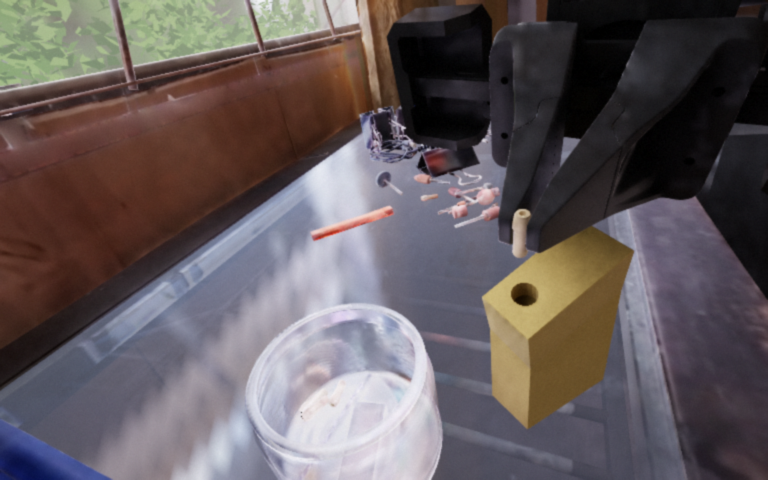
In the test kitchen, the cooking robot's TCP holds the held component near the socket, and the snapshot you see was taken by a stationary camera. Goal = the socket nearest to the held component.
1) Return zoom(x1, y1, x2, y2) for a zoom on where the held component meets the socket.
zoom(440, 200, 600, 360)
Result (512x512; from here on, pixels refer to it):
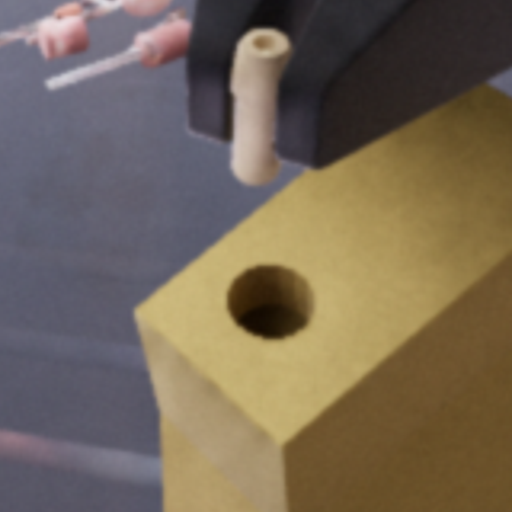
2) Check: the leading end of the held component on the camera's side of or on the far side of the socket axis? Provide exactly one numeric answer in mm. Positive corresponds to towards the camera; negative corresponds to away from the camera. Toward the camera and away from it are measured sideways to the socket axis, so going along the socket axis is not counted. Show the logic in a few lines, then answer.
Leading end at (255, 171), socket at (270, 300)
Gap along the axis ≈ 25.9 mm
Pushed straight in, it lands at (266, 304)
Its miss has a component of 3.6 px towards the camera
Scale that way ≈ 8.19 px/mm
Offset = 3.6 / 8.19 = 0.4 mm
Final answer: 0.4
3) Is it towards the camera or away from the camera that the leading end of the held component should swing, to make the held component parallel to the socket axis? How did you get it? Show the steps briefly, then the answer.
Leading end at (255, 171)
10 mm back along its center line: (261, 91)
If it were straight, that would be at (250, 106)
The difference has a component of 15.7 px away from the camera
At about 9.16 px/mm, that's 15.7 / 9.16 = 1.7 mm
Its tail end leans asin(1.7 / 10) = 10° that way, so its leading end points towards the camera
Final answer: away
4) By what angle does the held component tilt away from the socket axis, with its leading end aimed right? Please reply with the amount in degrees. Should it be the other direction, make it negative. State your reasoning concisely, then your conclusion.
Leading end at (255, 171)
10 mm back along its center line: (261, 91)
If it were straight, that would be at (250, 106)
The difference has a component of 12.5 px right
At about 12.32 px/mm, that's 12.5 / 12.32 = 1.0 mm
Its tail end leans asin(1.0 / 10) = 6° that way, so its leading end points left
Final answer: -6
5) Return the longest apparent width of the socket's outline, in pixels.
89 px
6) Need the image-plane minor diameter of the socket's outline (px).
73 px
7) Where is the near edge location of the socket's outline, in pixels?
(273, 339)
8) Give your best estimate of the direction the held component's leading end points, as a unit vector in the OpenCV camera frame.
[0.20, 0.72, 0.66]
